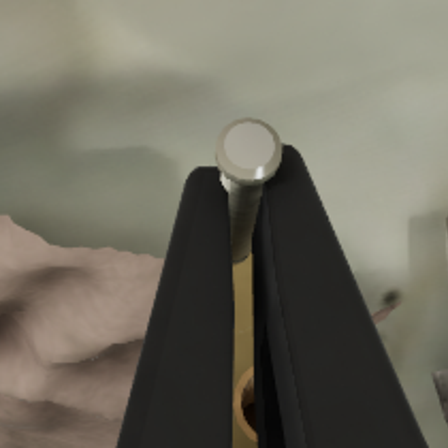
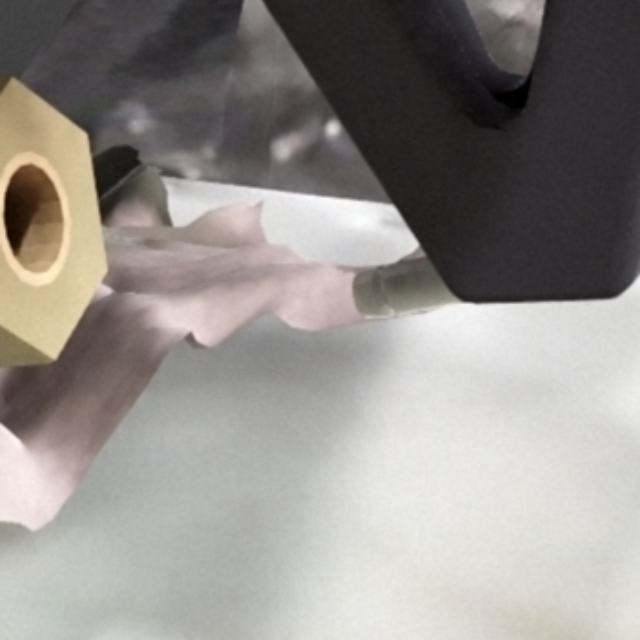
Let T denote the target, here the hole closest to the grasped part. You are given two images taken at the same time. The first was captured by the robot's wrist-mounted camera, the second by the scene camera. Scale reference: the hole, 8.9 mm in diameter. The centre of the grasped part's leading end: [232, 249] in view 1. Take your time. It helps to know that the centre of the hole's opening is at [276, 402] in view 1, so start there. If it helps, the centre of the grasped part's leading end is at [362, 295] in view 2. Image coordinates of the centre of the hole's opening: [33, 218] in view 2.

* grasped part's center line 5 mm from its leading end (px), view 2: [418, 284]

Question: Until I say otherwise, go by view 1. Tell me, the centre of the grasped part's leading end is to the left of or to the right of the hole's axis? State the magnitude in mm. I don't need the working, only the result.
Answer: left, 9.5 mm
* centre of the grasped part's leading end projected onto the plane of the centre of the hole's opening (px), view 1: [221, 319]

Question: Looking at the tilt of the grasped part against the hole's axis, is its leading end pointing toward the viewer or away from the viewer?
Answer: away

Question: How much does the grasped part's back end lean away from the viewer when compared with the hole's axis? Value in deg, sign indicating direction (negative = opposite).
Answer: -5
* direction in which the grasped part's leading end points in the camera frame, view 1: [-0.07, 0.47, 0.88]
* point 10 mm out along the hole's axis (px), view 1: [284, 381]

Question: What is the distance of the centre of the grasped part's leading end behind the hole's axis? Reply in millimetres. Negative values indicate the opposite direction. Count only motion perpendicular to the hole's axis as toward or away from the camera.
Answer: 8.3
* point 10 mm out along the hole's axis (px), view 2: [139, 207]
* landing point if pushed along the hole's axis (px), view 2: [103, 318]
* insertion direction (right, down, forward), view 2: [-0.87, 0.11, 0.47]
